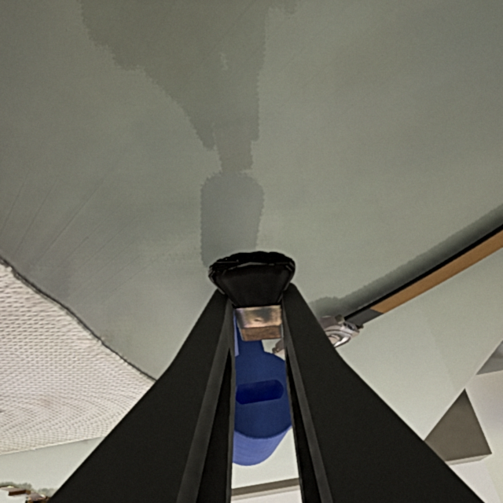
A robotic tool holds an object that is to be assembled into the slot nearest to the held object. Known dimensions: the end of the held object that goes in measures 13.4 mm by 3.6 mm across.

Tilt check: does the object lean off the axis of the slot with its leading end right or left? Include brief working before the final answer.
Leading end at (262, 335)
30 mm back along its center line: (253, 283)
If it were straight, that would be at (277, 281)
The difference has a component of 21.7 px left
At about 4.29 px/mm, that's 21.7 / 4.29 = 5.1 mm
Its rear end leans asin(5.1 / 30) = 10° that way, so its leading end points right
So: right
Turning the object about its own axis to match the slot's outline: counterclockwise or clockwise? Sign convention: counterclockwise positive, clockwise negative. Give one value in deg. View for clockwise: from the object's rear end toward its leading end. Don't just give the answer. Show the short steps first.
Across its leading end, its midline runs from (242, 337) to (283, 334)
Matched to the slot, that would run from (242, 339) to (282, 331)
So it's rolled about 8° clockwise
So: 8
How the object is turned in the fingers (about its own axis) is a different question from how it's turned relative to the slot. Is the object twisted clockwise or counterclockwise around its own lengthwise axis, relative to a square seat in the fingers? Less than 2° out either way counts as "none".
none
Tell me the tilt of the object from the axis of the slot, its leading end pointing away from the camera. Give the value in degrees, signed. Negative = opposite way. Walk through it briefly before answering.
Leading end at (262, 335)
30 mm back along its center line: (253, 283)
If it were straight, that would be at (277, 281)
The difference has a component of 7.9 px closer to the camera
At about 3.62 px/mm, that's 7.9 / 3.62 = 2.2 mm
Its rear end leans asin(2.2 / 30) = 4° that way, so its leading end points farther from the camera
So: 4
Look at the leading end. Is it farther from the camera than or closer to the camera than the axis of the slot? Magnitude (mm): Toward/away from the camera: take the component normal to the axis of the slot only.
8.3 mm farther
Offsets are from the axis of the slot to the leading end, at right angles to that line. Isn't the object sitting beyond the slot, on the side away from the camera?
Yes
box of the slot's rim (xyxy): [234, 379, 283, 404]
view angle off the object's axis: 24°
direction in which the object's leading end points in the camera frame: [0.09, 0.57, 0.82]
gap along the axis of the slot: 22.6 mm
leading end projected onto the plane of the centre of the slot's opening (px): (254, 364)
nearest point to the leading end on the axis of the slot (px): (267, 366)
